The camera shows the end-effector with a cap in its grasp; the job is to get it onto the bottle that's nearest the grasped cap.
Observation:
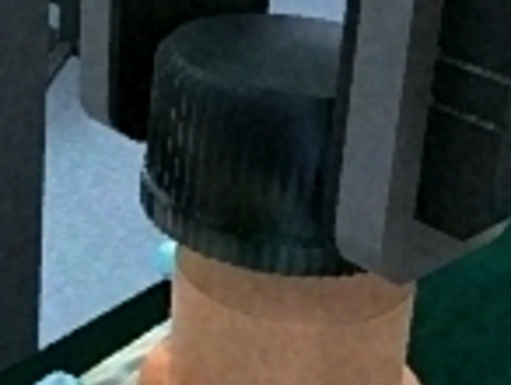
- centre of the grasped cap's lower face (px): (282, 205)
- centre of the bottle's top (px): (295, 256)
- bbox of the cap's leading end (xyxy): [139, 148, 426, 278]
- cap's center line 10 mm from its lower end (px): (293, 115)
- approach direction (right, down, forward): [-0.08, 0.96, 0.28]
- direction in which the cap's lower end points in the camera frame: [-0.10, 0.96, 0.25]
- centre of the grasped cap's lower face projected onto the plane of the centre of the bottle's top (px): (279, 236)
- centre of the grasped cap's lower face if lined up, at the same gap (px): (298, 224)
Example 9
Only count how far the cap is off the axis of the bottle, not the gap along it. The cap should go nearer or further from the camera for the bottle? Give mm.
Nearer, 3.8 mm.
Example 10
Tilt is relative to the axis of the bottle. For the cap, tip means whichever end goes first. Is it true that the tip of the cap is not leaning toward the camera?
No
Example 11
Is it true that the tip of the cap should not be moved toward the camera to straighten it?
Yes
